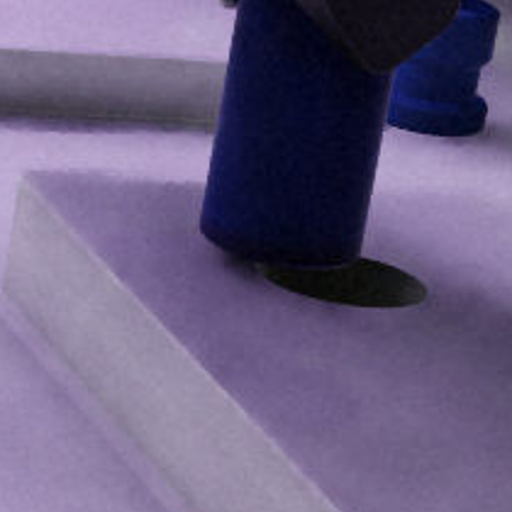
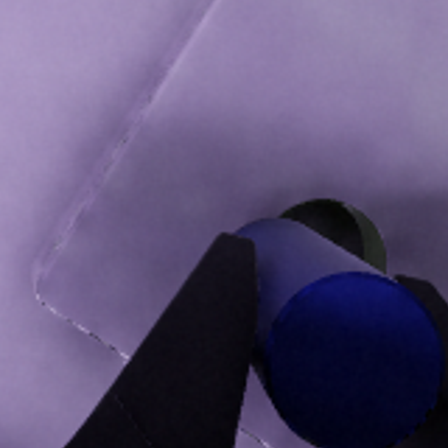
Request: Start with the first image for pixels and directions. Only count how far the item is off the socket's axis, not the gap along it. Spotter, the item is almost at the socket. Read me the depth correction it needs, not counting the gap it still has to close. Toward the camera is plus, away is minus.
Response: +2 mm

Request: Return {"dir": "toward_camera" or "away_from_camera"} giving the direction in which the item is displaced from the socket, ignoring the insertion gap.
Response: {"dir": "away_from_camera"}

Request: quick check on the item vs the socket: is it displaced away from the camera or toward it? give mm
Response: away from the camera, 2 mm

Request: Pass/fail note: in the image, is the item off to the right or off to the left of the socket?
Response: Off to the left

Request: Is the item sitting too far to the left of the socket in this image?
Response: Yes

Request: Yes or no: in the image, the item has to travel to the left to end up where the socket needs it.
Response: No
